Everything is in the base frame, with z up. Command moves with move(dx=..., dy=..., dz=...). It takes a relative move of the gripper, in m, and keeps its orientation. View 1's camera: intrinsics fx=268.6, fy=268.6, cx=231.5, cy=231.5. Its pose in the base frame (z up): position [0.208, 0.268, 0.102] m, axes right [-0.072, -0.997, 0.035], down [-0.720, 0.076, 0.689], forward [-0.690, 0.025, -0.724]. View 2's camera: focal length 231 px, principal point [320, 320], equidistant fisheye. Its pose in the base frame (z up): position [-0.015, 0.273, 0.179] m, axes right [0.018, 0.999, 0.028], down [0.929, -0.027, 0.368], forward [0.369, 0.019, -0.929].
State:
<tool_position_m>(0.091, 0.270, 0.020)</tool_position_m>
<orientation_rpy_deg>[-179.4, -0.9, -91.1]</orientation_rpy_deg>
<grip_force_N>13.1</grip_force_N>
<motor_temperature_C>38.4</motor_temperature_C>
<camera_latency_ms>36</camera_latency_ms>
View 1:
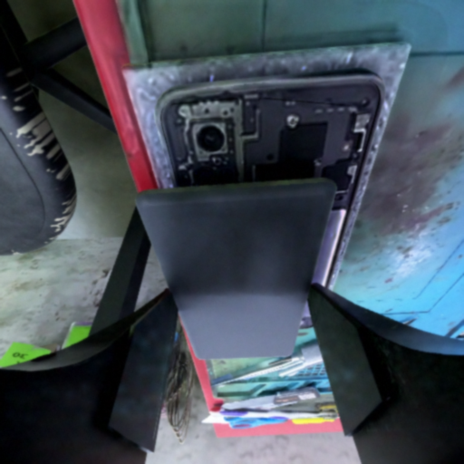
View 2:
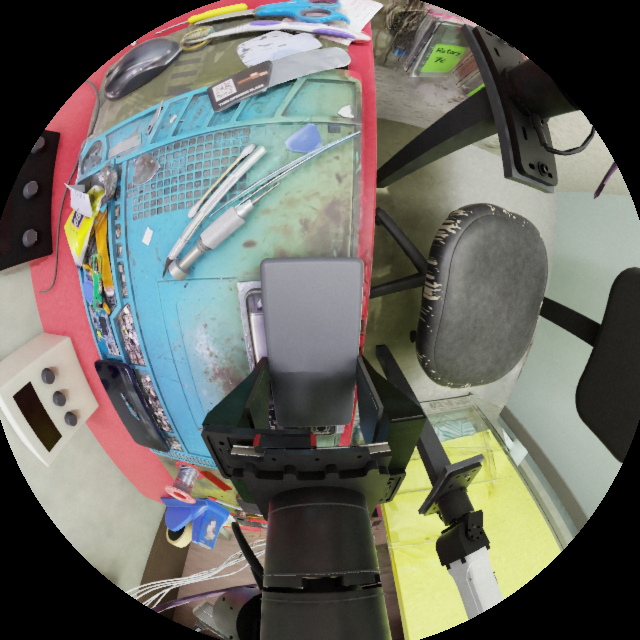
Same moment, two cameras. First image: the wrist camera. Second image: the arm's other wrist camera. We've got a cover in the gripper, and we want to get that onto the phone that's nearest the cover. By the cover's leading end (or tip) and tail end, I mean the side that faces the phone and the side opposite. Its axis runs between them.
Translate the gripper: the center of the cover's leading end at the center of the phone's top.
move(dx=0.010, dy=-0.015, dz=-0.006)

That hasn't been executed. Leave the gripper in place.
move(dx=0.000, dy=0.000, dz=0.000)
